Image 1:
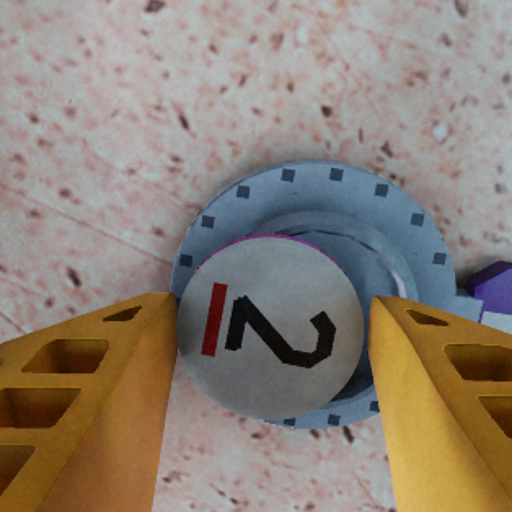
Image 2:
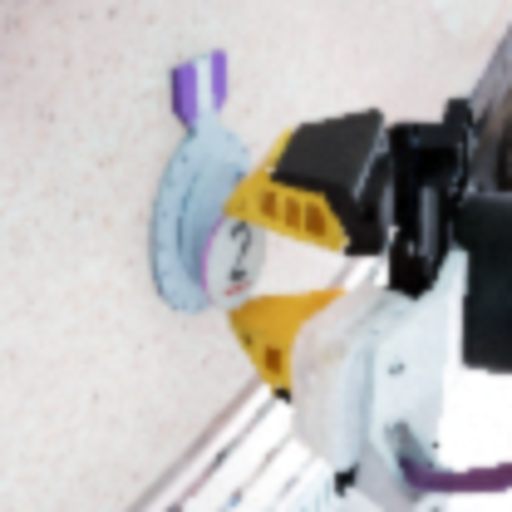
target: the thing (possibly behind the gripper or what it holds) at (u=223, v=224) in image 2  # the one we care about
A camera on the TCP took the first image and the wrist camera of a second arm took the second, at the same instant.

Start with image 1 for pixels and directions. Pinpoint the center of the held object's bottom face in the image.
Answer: [269, 322]
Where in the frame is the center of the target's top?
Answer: [315, 319]
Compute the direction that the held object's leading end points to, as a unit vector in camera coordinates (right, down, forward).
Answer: [0.03, -0.05, 1.00]
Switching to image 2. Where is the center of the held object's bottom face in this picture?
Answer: [232, 255]
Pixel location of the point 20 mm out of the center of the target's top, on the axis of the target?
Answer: [262, 234]
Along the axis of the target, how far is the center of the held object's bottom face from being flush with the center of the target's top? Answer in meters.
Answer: 0.005 m
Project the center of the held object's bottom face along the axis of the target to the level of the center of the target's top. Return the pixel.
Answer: [223, 253]
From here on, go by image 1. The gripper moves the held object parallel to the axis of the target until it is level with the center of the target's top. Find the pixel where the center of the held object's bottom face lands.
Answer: [269, 310]
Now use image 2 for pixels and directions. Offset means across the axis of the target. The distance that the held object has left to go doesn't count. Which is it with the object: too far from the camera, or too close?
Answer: Too far from the camera, 4 mm.
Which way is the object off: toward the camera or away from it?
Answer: Away from the camera, 4 mm.
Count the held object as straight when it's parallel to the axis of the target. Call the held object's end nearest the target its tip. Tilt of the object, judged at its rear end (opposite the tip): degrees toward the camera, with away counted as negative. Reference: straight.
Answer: 4.1°
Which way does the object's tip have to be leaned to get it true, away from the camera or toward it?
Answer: Toward
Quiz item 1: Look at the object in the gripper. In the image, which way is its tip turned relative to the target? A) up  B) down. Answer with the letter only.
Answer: A
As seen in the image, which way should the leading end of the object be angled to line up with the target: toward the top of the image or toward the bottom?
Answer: bottom
